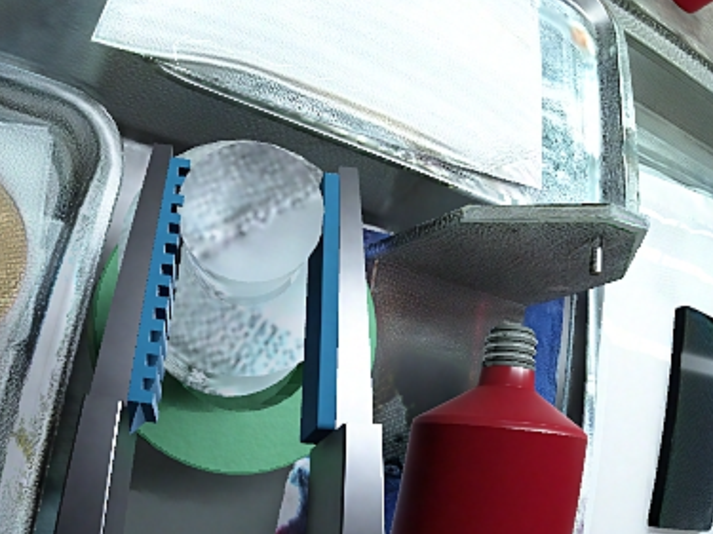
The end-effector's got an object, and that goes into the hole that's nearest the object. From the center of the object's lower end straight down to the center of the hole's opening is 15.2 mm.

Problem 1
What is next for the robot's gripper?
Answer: Tilt the object's rear end 7 degrees toward the bottom of the picture and 12 degrees further from the camera, pivoting on its leading end. Move the object 7.6 mm toward the bottom of the picture and 8.0 mm further from the camera. Then push it straight in.
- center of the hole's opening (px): (244, 326)
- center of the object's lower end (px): (229, 309)
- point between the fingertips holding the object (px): (251, 184)
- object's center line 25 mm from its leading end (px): (232, 296)
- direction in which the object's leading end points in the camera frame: [-0.09, 0.39, 0.91]
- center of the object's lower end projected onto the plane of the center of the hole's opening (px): (218, 314)
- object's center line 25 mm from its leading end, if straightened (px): (250, 300)
